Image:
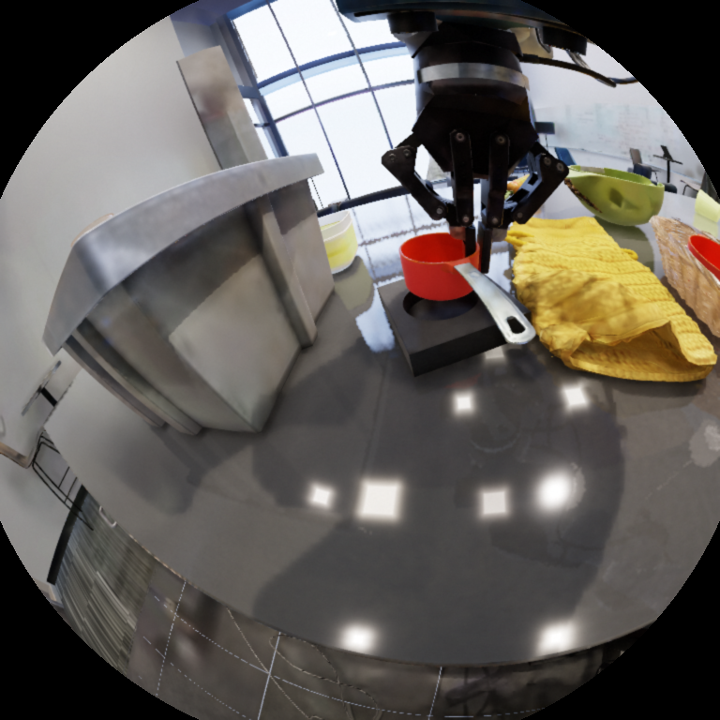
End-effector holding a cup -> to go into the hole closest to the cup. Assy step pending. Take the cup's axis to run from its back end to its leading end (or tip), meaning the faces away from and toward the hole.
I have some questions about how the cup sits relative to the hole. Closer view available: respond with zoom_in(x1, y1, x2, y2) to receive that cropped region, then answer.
zoom_in(350, 220, 510, 380)
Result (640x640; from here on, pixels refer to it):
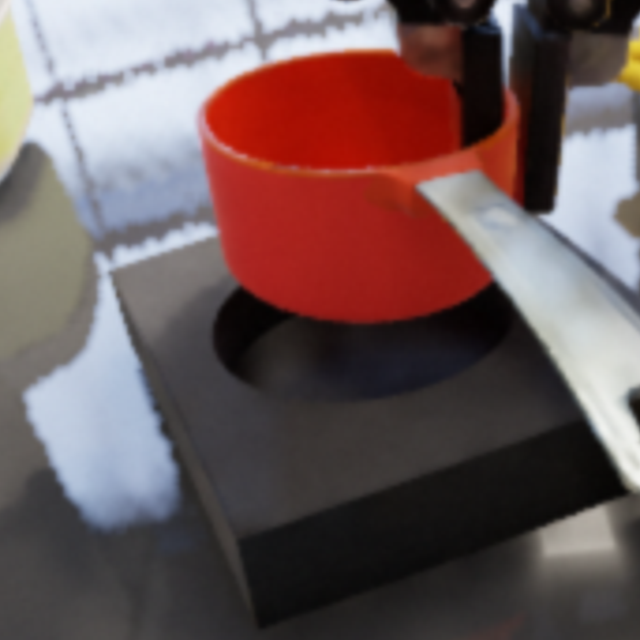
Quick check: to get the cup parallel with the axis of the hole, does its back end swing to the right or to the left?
left
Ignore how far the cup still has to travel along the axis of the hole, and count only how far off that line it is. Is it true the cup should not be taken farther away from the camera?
Yes
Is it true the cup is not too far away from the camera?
No
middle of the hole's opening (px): (361, 309)
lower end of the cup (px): (365, 248)
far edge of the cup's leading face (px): (354, 185)
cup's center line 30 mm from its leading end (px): (357, 114)
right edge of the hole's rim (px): (514, 288)
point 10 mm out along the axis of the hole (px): (354, 266)
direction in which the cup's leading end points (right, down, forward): [0.21, 0.70, 0.69]
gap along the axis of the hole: 10.0 mm
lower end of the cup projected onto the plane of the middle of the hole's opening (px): (372, 290)
